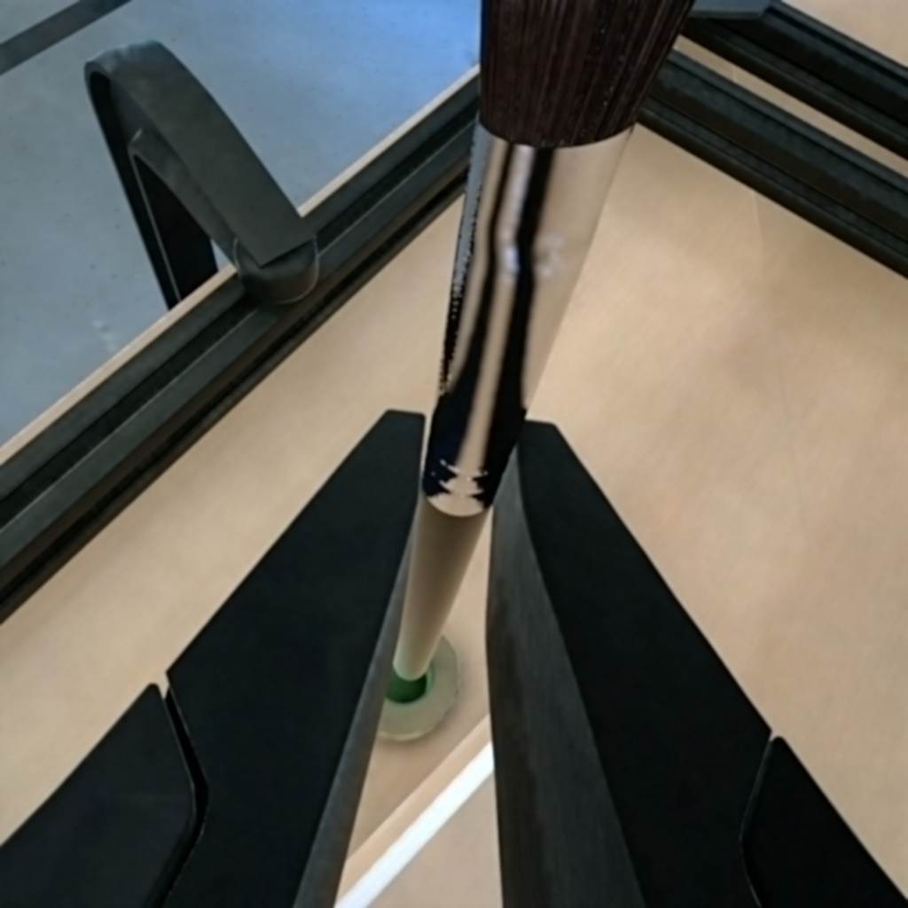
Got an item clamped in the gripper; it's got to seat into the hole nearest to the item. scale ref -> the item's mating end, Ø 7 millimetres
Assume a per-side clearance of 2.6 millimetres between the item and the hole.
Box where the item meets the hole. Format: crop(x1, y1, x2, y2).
crop(330, 620, 460, 750)
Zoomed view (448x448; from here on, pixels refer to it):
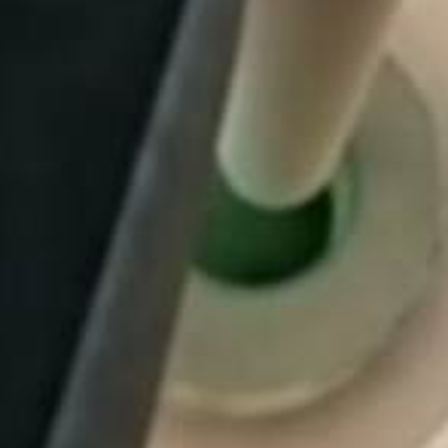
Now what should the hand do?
It's lined up and straight, so push it straight in.
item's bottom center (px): (275, 153)
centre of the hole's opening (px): (253, 187)
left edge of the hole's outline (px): (156, 185)
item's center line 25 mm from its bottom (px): (305, 46)
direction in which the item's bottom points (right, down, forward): [-0.11, 0.47, 0.88]
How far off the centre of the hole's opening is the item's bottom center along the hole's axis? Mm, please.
Can't tell exactly when looking along the axis: about 9 to 26 mm. A side view would help.
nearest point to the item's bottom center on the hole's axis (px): (268, 144)
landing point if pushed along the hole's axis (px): (260, 195)
